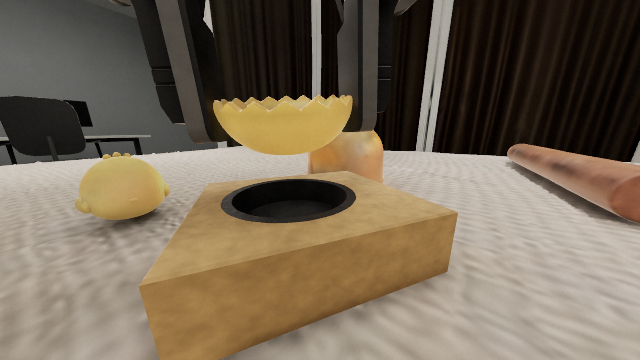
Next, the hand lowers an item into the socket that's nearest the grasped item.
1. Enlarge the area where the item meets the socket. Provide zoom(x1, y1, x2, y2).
zoom(200, 40, 410, 250)
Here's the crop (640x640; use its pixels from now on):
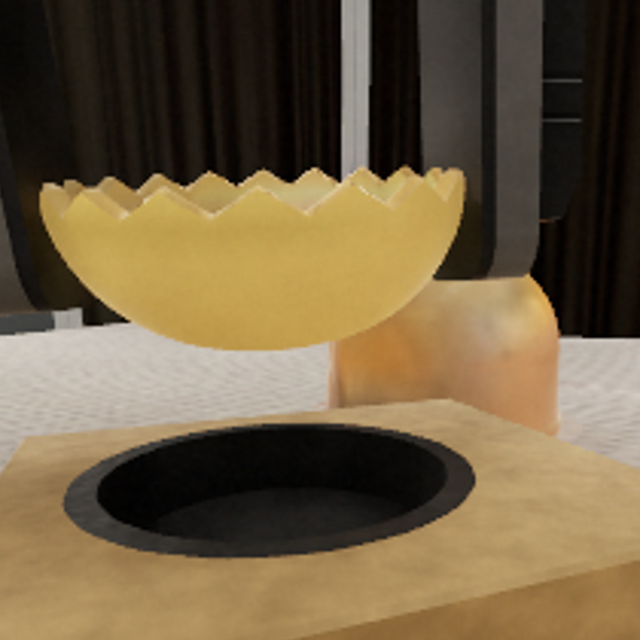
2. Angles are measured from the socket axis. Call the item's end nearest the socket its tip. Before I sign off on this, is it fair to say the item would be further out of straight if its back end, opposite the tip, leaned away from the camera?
No
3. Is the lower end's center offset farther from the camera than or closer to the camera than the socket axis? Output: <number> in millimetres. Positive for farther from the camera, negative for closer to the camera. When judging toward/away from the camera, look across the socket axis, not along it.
0.7
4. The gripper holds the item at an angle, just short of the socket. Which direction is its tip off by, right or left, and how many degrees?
Right, 3 degrees
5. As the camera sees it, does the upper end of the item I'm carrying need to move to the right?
Yes
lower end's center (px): (276, 330)
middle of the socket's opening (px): (278, 468)
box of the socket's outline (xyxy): [97, 427, 447, 541]
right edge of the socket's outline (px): (441, 459)
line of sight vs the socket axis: 72°
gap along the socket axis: 18.8 mm
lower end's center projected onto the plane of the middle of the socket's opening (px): (282, 467)
